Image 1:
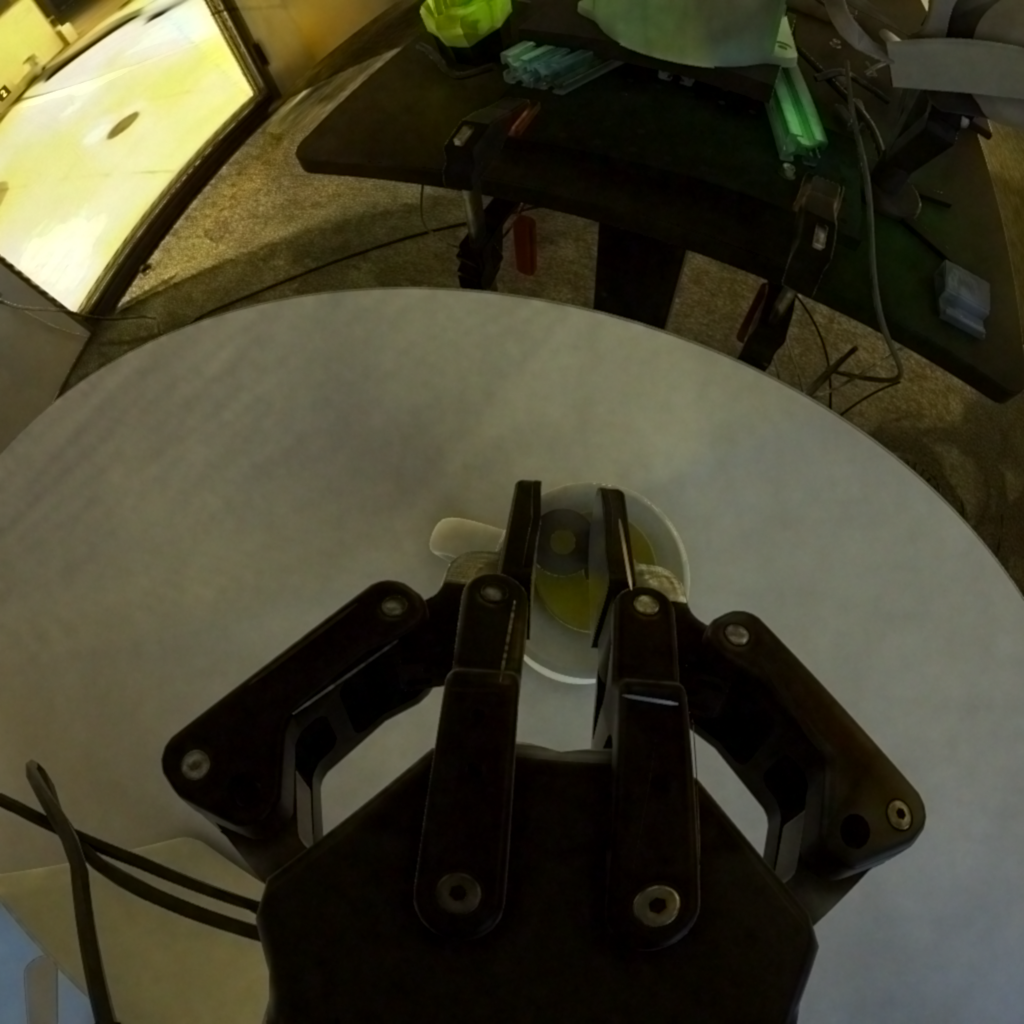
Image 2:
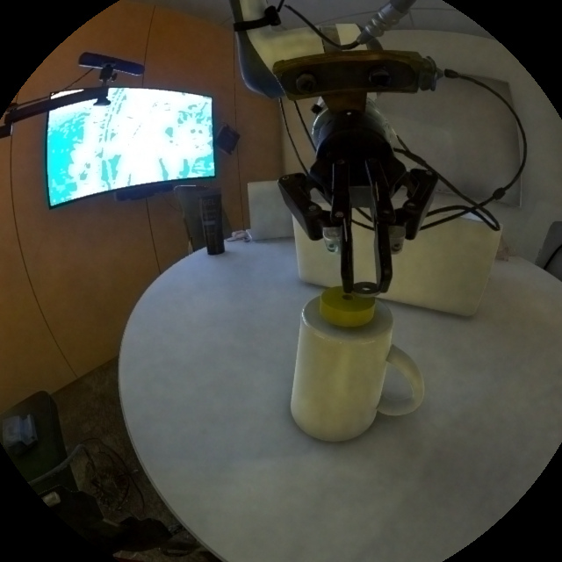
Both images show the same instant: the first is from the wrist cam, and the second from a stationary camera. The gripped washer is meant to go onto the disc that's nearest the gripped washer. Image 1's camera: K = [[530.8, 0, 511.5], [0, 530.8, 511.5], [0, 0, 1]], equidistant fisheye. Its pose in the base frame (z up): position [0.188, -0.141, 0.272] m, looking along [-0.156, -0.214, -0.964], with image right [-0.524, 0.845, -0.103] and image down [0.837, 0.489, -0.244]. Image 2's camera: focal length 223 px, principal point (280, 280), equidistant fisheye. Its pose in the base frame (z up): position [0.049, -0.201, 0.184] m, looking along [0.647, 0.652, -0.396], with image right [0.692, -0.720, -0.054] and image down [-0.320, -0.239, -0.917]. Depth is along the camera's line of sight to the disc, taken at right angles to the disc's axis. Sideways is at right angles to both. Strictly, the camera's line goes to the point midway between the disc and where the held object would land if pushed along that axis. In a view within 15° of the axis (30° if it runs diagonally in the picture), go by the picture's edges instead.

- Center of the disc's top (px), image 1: (596, 570)
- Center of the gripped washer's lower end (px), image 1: (562, 543)
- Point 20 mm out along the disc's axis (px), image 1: (600, 559)
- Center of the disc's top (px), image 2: (348, 297)
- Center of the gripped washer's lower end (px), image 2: (365, 290)
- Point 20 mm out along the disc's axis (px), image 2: (350, 267)
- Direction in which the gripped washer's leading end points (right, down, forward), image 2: [0.12, 0.93, 0.35]
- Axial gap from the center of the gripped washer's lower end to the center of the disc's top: 8.3 mm
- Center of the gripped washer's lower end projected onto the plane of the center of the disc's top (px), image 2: (364, 302)
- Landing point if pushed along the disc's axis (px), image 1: (562, 548)
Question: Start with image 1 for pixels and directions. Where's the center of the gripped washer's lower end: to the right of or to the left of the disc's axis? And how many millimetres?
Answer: Left, 9.8 mm
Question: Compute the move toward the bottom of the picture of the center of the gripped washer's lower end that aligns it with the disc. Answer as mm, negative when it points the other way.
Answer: +6.8
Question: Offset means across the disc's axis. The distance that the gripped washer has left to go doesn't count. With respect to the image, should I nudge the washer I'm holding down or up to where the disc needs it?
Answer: down
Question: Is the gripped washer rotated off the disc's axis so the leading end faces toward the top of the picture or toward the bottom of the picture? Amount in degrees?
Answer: Up, 2 degrees
